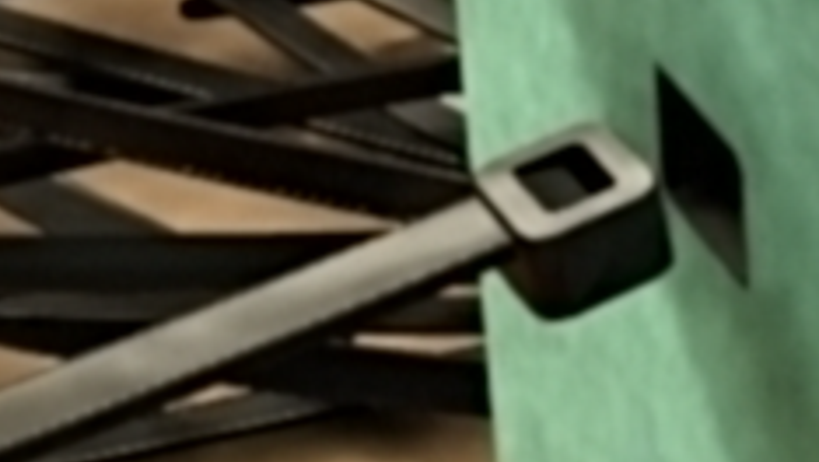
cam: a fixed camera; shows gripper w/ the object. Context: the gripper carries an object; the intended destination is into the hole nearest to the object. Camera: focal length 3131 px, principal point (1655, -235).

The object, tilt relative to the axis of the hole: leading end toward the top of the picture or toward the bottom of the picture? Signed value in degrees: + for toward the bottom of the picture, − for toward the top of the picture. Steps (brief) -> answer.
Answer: Leading end at (648, 188)
20 mm back along its center line: (207, 356)
If it were straight, that would be at (199, 324)
The difference has a component of 33.3 px toward the bottom of the picture
At about 23.21 px/mm, that's 33.3 / 23.21 = 1.4 mm
Its back end leans asin(1.4 / 20) = 4° that way, so its leading end points toward the top of the picture
Answer: -4

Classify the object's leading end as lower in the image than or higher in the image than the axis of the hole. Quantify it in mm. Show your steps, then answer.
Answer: Leading end at (648, 188), hole at (700, 174)
Gap along the axis ≈ 2.6 mm
Pushed straight in, it lands at (701, 172)
Its miss has a component of 2.0 px toward the top of the picture
Scale that way ≈ 21.12 px/mm
Offset = 2.0 / 21.12 = 0.1 mm
Answer: 0.1 mm higher

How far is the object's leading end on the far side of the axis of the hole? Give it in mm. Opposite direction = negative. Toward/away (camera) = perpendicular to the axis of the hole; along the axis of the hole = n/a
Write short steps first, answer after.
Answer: Leading end at (648, 188), hole at (700, 174)
Gap along the axis ≈ 2.6 mm
Pushed straight in, it lands at (701, 172)
Its miss has a component of 1.2 px nearer to the camera
Scale that way ≈ 6.92 px/mm
Offset = 1.2 / 6.92 = 0.2 mm
Answer: -0.2

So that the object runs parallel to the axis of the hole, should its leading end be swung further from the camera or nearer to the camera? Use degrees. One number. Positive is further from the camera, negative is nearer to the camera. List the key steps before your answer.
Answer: If it were straight, the object would be seen about 73° from end-on
It's seen about 74° from end-on
Its back end leans 74 - 73 = 1° further from the camera, so its leading end points nearer to the camera
Answer: 1
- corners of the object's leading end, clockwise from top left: (608, 106), (676, 184), (688, 271), (620, 192)
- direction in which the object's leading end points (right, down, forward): [0.77, -0.29, 0.58]
